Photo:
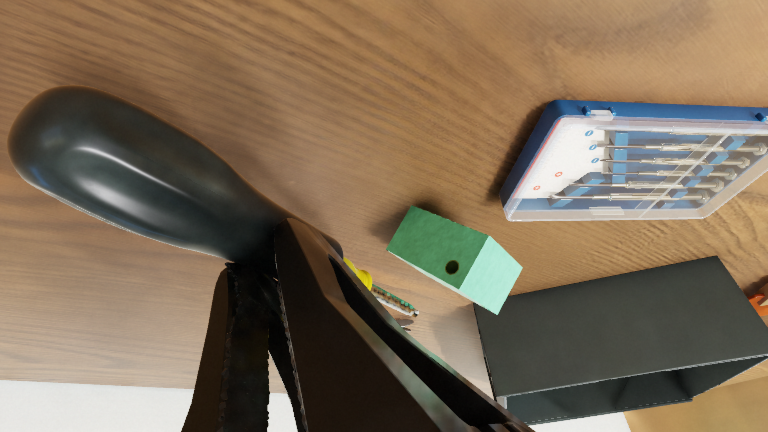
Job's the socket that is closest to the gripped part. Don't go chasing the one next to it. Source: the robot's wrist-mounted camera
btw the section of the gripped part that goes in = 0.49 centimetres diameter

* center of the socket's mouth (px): (452, 267)
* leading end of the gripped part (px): (417, 314)
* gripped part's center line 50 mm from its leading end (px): (356, 283)
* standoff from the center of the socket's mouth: 17.4 mm
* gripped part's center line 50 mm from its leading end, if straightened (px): (344, 278)
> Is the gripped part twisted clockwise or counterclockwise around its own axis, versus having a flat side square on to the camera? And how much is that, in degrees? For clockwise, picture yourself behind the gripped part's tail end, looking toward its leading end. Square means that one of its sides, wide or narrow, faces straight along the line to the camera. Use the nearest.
Unclear from this view: probably between 16° clockwise and 13° counterclockwise. I'd look again from closer, or from another side.
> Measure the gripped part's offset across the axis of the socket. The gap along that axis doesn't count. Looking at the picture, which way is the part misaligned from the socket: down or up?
Down
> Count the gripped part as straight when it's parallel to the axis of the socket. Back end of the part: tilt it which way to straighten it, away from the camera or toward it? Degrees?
Away from the camera, 7°
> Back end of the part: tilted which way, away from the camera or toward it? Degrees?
Toward the camera, 7°
